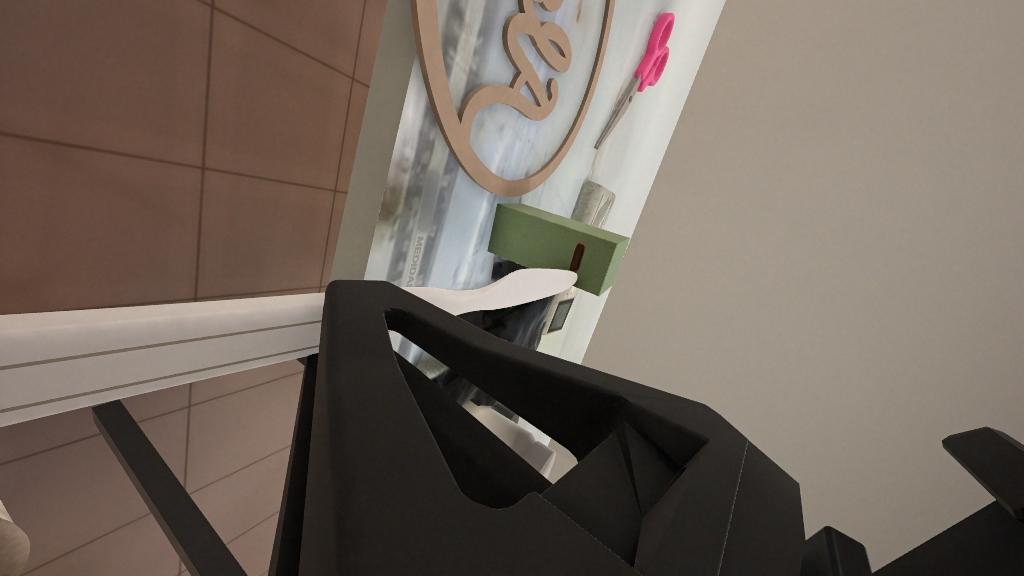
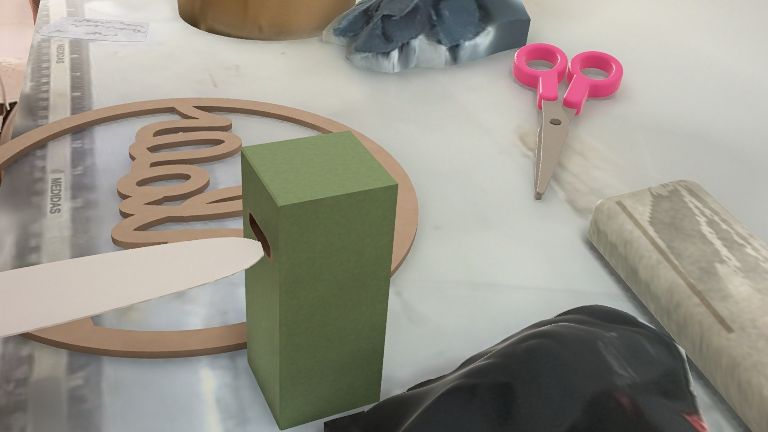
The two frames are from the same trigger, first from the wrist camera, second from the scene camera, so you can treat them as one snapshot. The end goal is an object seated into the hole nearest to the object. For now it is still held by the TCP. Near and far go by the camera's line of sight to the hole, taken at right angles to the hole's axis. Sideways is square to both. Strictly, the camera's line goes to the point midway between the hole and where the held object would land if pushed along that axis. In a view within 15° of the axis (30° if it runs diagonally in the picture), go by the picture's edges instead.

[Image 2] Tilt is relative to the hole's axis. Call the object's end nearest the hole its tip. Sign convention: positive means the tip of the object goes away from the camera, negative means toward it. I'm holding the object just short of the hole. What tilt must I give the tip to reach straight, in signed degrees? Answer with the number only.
9
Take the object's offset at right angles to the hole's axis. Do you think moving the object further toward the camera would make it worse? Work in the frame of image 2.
Yes
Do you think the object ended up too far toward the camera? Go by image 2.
Yes
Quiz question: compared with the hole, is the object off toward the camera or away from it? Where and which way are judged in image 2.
Toward it
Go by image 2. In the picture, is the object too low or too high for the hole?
It's too low in the picture.
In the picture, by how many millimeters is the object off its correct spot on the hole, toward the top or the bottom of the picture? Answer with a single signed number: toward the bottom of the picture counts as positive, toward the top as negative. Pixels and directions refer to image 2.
+4 mm
